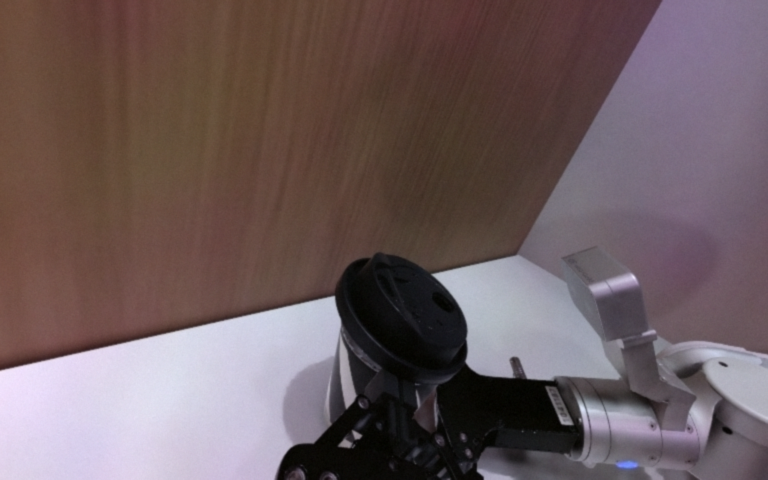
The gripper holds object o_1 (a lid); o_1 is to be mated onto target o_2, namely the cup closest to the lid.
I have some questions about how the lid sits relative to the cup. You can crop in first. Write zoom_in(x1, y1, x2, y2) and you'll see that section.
zoom_in(220, 170, 530, 480)
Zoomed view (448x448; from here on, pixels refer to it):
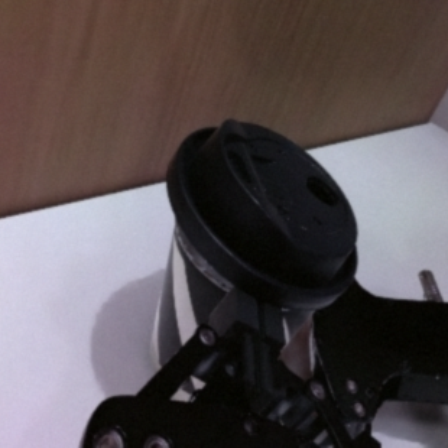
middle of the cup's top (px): (259, 232)
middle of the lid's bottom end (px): (260, 211)
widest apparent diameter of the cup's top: 181 px
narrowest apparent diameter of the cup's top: 110 px
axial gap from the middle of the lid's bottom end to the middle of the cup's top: 26.5 mm
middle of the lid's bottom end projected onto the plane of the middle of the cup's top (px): (239, 256)
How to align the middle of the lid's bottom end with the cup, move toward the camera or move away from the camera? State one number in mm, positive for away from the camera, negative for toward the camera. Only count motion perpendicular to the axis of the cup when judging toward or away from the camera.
23.2
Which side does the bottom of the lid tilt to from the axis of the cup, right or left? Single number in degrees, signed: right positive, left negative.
-12
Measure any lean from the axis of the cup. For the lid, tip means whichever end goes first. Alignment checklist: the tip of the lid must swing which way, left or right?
right
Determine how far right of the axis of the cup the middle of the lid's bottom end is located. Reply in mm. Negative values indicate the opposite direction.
-3.8
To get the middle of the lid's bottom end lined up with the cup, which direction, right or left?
right
